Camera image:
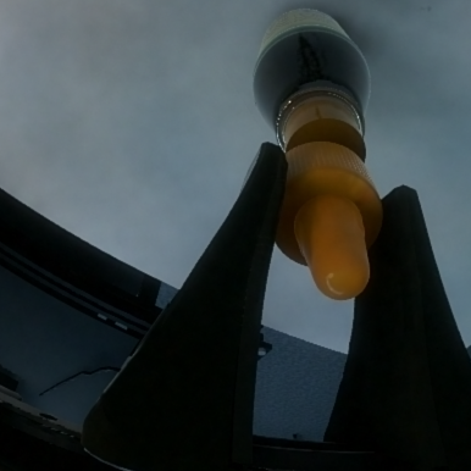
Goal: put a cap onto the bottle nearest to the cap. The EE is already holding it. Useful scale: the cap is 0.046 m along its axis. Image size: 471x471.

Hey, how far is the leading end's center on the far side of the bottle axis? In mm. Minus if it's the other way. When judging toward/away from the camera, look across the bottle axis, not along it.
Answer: 6.8
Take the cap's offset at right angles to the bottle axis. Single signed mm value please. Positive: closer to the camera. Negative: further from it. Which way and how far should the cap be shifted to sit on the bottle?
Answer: 6.8
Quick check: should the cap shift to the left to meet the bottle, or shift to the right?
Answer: It should shift to the right.
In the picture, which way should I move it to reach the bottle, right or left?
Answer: right
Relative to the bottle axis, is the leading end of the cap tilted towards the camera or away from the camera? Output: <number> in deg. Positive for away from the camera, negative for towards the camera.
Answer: 8
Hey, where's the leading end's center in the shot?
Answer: [318, 190]
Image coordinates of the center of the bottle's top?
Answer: [325, 156]
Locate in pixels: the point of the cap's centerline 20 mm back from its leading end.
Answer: [327, 223]
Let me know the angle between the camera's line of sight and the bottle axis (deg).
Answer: 29
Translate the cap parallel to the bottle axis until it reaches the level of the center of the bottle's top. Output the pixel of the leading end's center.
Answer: [316, 176]
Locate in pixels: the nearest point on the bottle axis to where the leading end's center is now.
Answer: [328, 169]
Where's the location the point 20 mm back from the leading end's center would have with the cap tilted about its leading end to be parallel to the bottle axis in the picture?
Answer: [325, 233]
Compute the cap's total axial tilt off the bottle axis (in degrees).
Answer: 9
